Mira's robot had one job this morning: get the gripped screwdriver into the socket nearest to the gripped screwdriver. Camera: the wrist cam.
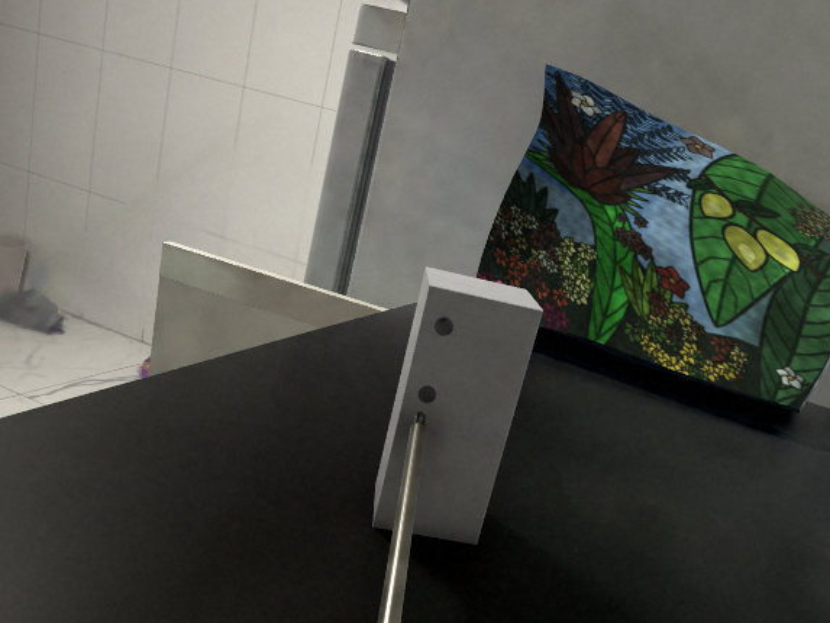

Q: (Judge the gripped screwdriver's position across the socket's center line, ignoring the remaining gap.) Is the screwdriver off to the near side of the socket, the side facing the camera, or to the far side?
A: far

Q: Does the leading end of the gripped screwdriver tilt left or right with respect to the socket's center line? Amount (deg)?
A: 6° right

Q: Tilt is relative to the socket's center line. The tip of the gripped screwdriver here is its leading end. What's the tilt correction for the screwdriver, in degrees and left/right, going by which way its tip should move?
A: 6° left

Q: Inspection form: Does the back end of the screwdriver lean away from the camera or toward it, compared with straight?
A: The back end leans 6° away from the camera.

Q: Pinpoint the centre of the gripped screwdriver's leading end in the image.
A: (420, 412)

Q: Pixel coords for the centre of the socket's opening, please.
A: (427, 394)

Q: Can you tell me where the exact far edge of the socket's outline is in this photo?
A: (428, 403)

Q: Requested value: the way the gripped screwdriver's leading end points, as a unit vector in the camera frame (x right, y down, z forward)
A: [0.02, -0.41, 0.91]

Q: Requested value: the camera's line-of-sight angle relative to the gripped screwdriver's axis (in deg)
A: 28

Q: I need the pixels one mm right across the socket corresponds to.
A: 2.7

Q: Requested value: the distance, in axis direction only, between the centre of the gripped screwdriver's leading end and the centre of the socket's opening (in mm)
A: 2.2

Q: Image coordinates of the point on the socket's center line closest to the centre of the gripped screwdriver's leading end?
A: (427, 396)

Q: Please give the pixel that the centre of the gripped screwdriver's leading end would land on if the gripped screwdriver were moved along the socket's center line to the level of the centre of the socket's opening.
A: (420, 410)
